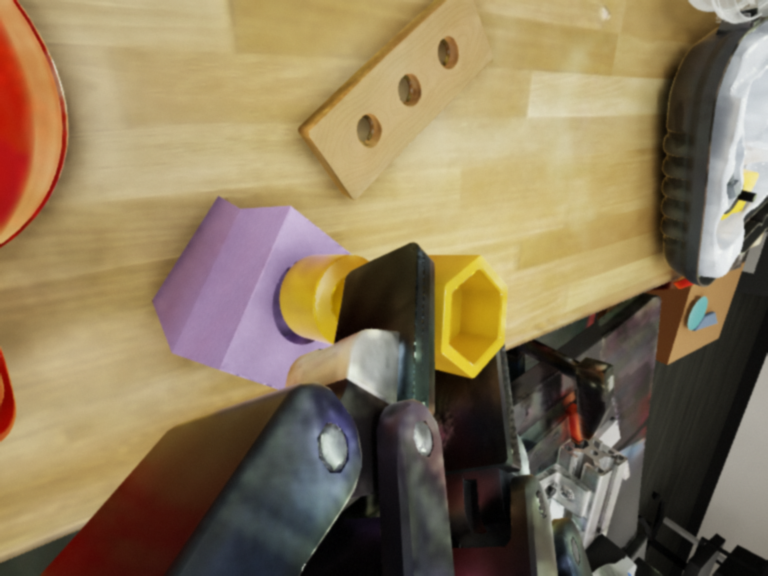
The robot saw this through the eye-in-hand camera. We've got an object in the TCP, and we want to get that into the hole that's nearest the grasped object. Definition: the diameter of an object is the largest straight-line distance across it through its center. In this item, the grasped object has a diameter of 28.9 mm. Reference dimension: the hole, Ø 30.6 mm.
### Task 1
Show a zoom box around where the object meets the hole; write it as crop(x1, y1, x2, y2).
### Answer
crop(200, 120, 630, 550)
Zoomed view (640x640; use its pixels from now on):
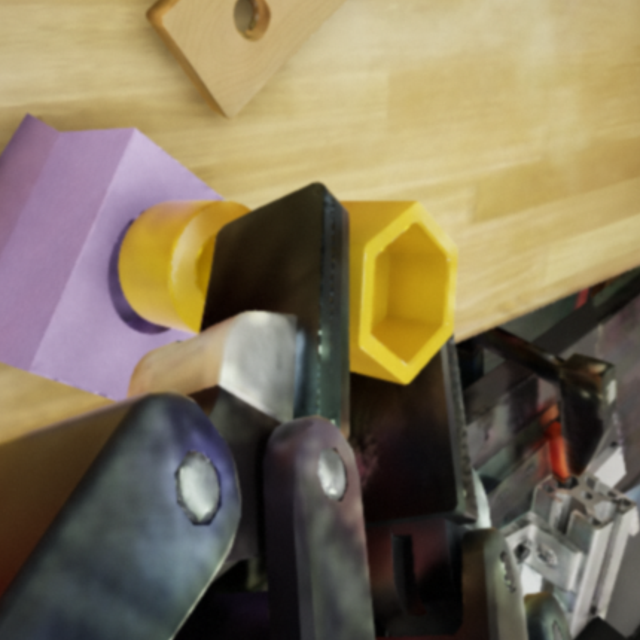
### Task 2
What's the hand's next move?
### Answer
Tilt the object's rear end 9.3° to the far side, pivoting on its leading end. Shift the object 2.2 mm toward the bottom of the picture and 2.1 mm to the far side. Then push it straight in.
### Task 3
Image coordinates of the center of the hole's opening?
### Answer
(159, 270)
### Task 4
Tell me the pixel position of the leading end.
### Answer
(173, 263)
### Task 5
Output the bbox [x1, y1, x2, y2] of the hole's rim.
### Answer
[107, 206, 204, 334]
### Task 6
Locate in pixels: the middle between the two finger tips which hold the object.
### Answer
(339, 270)
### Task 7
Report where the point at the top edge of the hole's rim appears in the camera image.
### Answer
(169, 207)
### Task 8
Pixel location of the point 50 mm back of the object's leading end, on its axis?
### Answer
(335, 284)
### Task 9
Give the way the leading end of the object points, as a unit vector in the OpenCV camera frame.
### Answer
[-0.68, -0.06, 0.73]
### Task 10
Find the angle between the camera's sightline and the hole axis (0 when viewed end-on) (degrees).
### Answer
42.3°
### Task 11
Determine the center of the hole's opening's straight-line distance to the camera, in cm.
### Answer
15.4 cm
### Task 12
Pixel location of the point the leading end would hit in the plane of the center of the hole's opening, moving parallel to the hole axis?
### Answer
(154, 260)
